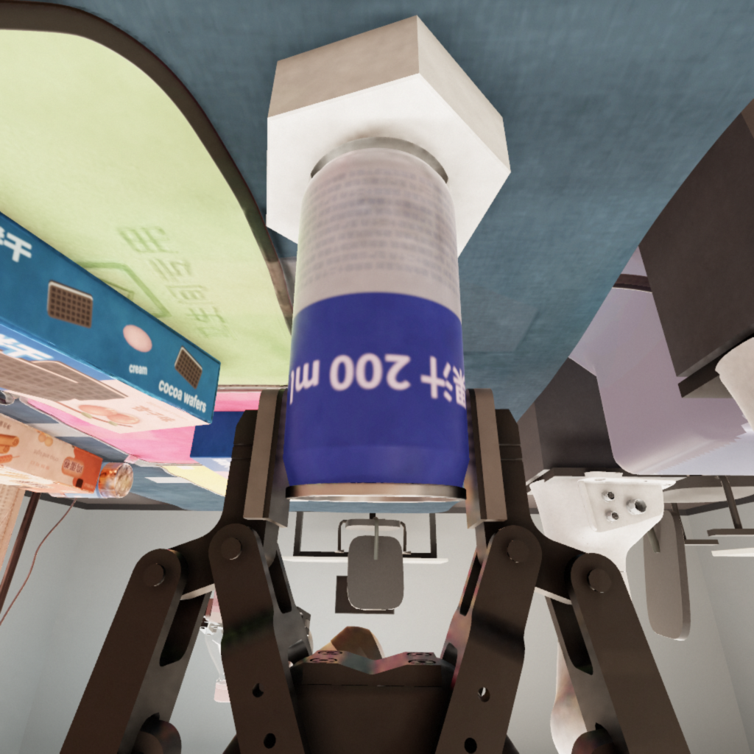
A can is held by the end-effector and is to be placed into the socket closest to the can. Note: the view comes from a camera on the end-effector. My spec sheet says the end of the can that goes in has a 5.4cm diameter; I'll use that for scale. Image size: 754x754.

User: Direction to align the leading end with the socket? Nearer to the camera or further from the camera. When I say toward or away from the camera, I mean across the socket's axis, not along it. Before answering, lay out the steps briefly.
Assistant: Leading end at (377, 198), socket at (379, 202)
Gap along the axis ≈ 5.8 mm
Pushed straight in, it lands at (378, 186)
Its miss has a component of 15.7 px nearer to the camera
Scale that way ≈ 2.13 px/mm
Offset = 15.7 / 2.13 = 7.4 mm
=> further
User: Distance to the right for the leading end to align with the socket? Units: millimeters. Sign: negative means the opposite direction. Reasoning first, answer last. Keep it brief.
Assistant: Leading end at (377, 198), socket at (379, 202)
Gap along the axis ≈ 5.8 mm
Pushed straight in, it lands at (378, 186)
Its miss has a component of 1.3 px to the left
Scale that way ≈ 2.7 px/mm
Offset = 1.3 / 2.7 = 0.5 mm
=> 0.5
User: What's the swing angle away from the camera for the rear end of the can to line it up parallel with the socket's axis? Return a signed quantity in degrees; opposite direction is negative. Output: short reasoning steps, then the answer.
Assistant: If it were straight, the can would be seen about 44° from end-on
It's seen about 51° from end-on
Its rear end leans 51 - 44 = 7° further from the camera, so its leading end points nearer to the camera
=> -7
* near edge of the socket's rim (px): (380, 136)
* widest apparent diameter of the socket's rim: 145 px
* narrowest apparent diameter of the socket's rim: 113 px
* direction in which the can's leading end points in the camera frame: [0.01, -0.95, 0.30]
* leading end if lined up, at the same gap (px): (378, 213)
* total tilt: 7°
